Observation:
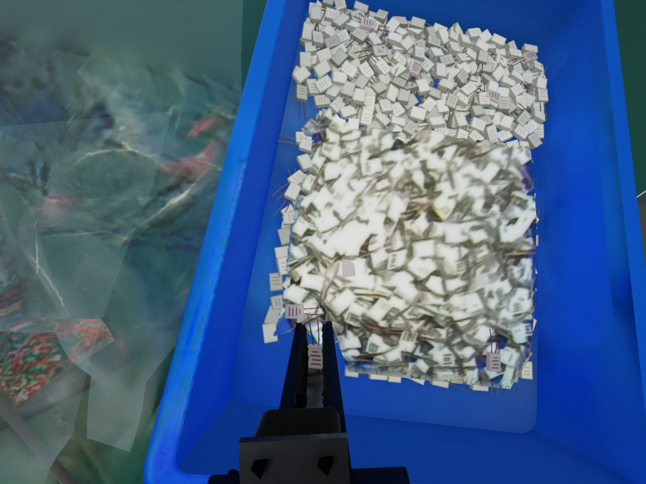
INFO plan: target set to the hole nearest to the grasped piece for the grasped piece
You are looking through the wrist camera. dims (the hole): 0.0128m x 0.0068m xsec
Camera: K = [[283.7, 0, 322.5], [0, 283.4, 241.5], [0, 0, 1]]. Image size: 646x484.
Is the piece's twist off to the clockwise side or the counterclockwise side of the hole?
clockwise

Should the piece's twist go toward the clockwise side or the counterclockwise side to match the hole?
counterclockwise

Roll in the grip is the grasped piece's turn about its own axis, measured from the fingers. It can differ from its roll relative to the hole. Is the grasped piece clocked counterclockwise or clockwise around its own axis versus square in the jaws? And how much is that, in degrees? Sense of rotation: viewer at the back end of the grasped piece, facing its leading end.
Can't tell exactly from this view: somewhere between 19° clockwise and 10° counterclockwise. I'd look again from closer, or from another side.

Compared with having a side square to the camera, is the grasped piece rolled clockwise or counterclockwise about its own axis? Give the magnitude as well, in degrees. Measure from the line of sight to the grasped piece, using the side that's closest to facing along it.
Unclear from this view: somewhere between 42° clockwise and 13° clockwise. I'd look again from closer, or from another side.

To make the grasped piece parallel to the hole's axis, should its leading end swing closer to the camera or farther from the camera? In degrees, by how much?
closer, 3°

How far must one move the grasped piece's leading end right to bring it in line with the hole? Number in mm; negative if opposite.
-4.2

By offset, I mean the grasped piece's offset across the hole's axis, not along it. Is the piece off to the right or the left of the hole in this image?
The right
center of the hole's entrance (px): [310, 373]
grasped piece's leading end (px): [317, 367]
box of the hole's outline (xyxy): [300, 369, 321, 377]
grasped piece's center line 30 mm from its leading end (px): [314, 322]
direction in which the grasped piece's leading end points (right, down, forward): [0.06, 1.00, 0.07]
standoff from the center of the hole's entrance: 3.1 mm
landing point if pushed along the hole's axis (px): [317, 371]
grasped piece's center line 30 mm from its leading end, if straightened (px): [314, 321]
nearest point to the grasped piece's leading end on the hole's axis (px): [310, 368]
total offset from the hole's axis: 4.5 mm
